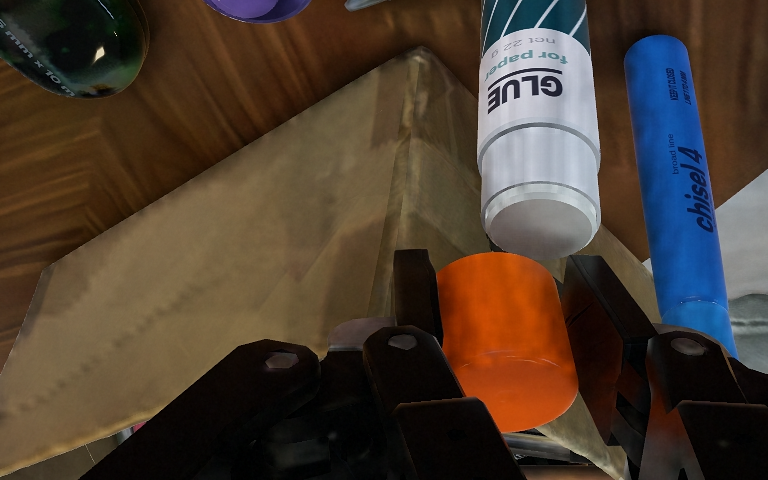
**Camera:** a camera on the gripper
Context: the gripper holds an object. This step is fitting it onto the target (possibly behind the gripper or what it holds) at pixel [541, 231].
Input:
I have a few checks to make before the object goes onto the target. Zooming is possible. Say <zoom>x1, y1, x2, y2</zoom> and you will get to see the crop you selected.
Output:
<zoom>300, 80, 660, 440</zoom>
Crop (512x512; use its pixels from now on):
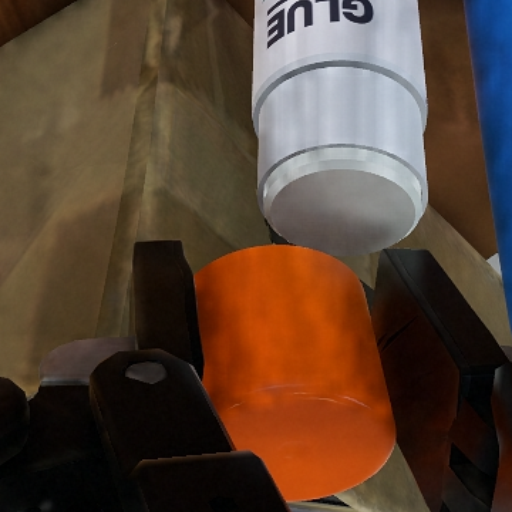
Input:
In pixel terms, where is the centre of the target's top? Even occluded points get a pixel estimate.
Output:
x=343, y=215
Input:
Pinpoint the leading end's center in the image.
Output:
x=270, y=307
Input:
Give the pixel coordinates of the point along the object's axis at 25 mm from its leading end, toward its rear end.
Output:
x=289, y=450
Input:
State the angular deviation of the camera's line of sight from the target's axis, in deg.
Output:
52.0°
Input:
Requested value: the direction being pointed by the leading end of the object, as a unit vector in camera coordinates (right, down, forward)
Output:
[-0.01, -0.71, 0.71]
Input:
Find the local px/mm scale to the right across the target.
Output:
7.0
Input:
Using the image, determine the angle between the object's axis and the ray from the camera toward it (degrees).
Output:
49.5°
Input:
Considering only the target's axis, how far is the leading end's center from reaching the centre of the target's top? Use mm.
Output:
11 mm
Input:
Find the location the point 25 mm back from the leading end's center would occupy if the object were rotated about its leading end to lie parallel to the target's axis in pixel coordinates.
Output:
x=266, y=462
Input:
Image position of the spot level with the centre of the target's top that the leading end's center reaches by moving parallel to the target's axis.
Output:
x=272, y=249
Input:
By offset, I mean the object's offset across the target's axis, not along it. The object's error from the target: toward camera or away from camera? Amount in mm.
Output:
Away from camera, 8 mm.
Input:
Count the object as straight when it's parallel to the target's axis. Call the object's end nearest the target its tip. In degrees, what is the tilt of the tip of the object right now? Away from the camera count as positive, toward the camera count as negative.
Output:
+7.1°
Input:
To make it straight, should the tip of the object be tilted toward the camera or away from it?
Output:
The tip should be tilted 7.1° toward the camera.
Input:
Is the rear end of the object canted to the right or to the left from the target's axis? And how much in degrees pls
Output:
Right, 6.9°
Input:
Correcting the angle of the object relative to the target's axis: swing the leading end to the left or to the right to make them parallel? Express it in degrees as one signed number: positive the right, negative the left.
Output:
6.9
